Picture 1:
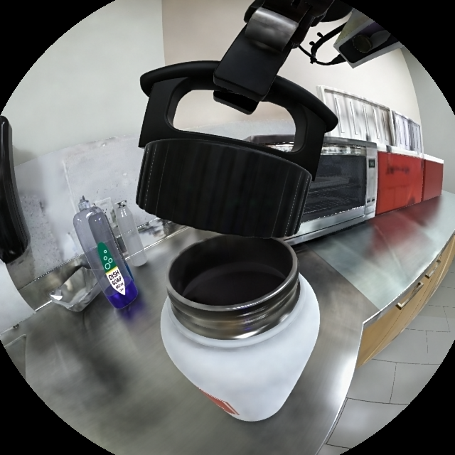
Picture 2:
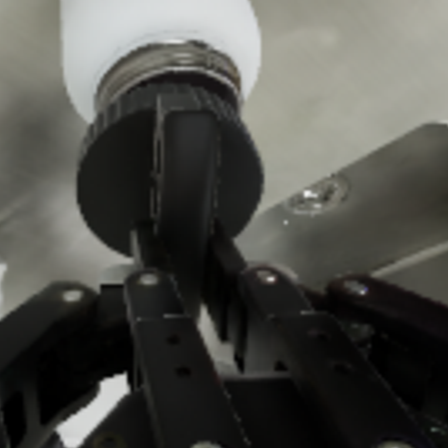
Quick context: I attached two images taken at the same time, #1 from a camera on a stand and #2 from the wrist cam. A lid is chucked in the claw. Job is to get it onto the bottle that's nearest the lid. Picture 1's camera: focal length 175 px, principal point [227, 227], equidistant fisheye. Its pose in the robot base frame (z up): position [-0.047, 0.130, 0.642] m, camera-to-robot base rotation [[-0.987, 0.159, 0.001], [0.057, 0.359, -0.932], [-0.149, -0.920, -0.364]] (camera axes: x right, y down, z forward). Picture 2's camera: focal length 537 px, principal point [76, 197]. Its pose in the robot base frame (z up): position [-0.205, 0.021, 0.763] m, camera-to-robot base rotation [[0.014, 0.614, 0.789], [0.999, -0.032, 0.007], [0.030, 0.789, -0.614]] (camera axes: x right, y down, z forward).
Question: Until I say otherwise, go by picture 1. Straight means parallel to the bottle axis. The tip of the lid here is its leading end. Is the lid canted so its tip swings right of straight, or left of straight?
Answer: Left
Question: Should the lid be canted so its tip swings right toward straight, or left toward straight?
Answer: Right
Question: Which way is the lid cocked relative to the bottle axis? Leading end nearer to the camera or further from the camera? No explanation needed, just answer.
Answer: Nearer
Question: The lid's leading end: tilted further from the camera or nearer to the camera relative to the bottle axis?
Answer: Nearer
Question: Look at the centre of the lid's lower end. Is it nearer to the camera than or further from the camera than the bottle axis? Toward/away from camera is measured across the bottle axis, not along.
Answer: Further
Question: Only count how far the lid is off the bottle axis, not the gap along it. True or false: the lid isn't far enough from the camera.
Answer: False
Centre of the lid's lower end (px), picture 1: [218, 208]
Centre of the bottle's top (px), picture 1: [229, 258]
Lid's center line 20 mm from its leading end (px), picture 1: [227, 162]
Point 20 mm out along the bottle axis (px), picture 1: [221, 215]
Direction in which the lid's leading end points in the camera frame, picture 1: [-0.20, 0.94, 0.27]
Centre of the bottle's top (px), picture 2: [171, 124]
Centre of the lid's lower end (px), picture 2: [163, 165]
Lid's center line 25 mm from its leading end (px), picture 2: [169, 198]
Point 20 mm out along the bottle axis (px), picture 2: [178, 159]
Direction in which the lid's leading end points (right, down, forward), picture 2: [0.05, -0.53, 0.85]
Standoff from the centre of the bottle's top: 21.6 mm
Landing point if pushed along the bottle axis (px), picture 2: [157, 126]
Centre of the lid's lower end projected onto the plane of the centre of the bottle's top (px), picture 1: [226, 252]
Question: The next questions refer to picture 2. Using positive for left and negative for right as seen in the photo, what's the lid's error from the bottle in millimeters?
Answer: +6.1 mm
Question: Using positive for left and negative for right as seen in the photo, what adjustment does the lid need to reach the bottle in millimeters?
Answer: -6.1 mm
